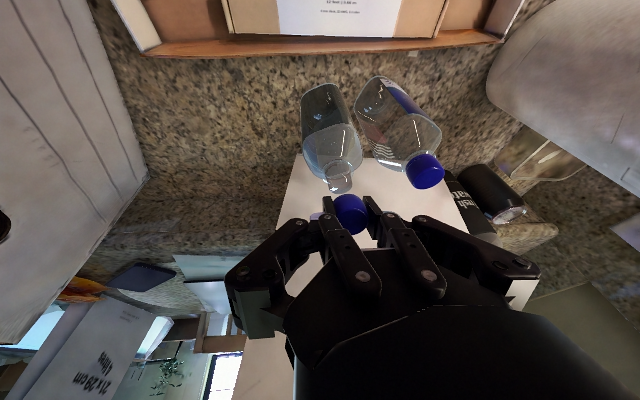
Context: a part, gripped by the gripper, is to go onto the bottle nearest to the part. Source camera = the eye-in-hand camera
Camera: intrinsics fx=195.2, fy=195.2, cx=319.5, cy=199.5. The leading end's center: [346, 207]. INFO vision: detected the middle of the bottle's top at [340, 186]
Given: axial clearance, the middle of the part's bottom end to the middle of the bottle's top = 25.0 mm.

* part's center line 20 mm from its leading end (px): [350, 221]
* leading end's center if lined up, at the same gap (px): [344, 206]
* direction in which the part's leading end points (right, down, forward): [-0.04, -0.55, 0.83]
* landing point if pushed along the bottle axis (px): [342, 186]
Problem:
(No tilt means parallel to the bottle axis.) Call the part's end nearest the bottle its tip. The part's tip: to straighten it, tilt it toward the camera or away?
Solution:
Toward, by 15°.
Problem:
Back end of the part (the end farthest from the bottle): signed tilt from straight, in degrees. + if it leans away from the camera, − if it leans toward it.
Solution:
-15°
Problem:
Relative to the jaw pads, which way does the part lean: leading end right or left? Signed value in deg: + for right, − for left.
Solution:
0
